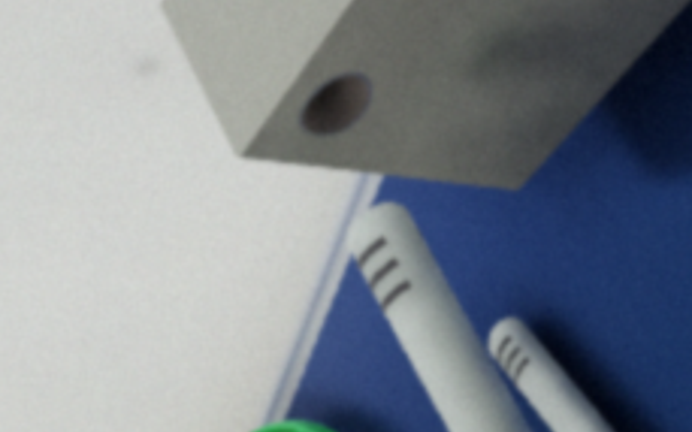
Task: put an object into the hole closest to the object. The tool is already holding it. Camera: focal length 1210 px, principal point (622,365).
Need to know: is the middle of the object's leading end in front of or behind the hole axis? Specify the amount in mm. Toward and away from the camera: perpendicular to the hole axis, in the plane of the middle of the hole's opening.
5 mm in front
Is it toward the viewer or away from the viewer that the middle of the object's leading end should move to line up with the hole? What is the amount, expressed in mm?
5 mm away
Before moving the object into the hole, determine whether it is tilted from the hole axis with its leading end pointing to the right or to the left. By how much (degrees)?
2° left
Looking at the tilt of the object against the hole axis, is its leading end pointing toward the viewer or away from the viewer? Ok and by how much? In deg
7° toward
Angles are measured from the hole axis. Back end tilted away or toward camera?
away
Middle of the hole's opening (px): (337,105)
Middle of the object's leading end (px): (372,218)
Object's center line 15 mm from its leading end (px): (442,336)
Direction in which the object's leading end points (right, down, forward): [-0.52, -0.83, 0.21]
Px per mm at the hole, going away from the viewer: 5.4
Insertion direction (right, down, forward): [-0.49, -0.81, 0.32]
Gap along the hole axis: 18 mm
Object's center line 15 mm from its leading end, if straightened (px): (435,333)
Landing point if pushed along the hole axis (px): (304,91)
